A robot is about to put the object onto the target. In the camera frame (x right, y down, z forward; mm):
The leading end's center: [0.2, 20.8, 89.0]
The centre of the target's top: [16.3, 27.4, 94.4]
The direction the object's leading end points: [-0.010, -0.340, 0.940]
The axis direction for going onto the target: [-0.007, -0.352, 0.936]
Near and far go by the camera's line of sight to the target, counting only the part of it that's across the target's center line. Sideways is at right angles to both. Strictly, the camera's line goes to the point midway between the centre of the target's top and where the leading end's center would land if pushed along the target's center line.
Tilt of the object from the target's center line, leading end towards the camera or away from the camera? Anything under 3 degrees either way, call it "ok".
ok
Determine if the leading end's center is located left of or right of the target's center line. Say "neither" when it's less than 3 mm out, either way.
left
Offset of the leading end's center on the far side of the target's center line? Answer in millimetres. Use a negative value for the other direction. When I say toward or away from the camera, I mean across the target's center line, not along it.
-10.5
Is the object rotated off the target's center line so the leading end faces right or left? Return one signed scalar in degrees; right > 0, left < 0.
0
